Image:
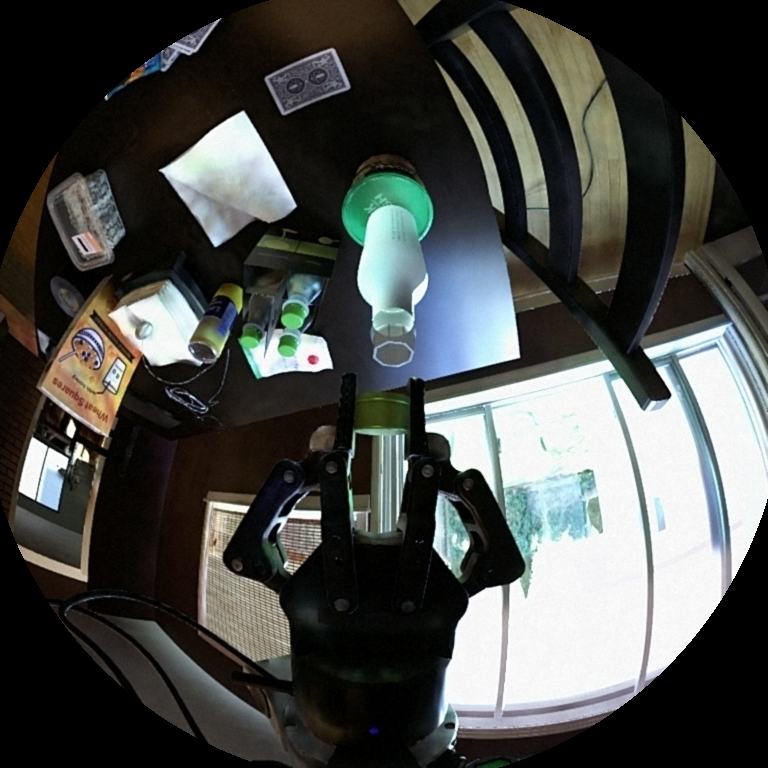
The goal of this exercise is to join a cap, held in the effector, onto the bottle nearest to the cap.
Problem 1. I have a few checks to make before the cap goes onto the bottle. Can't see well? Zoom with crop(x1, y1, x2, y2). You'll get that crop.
crop(310, 330, 440, 460)
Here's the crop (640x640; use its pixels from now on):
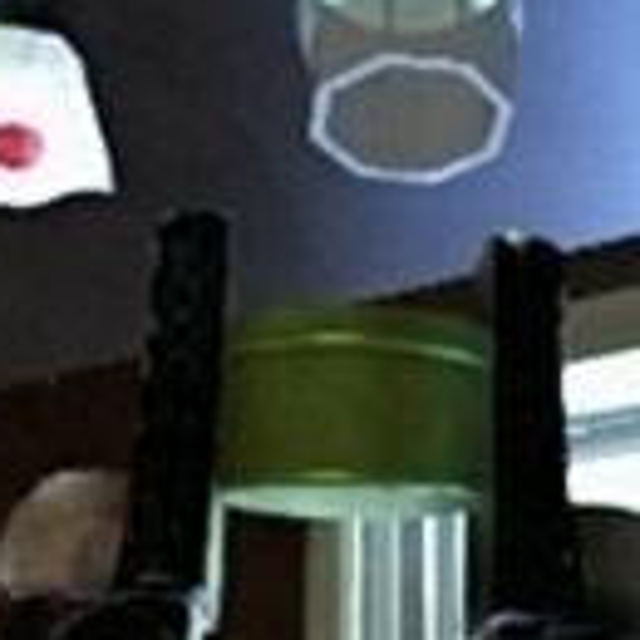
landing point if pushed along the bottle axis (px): (360, 123)
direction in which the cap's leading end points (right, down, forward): [0.03, -0.96, 0.28]
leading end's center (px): (356, 339)
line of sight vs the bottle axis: 51°
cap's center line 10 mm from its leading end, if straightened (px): (354, 433)

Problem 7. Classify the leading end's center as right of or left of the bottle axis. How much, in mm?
left, 5 mm

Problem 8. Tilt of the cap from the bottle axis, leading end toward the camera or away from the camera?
toward
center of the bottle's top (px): (410, 122)
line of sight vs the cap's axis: 77°

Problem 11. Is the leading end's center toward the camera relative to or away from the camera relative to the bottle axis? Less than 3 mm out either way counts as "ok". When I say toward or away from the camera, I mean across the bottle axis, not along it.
ok
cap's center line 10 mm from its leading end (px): (352, 442)

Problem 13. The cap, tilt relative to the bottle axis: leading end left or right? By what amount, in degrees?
right, 1°
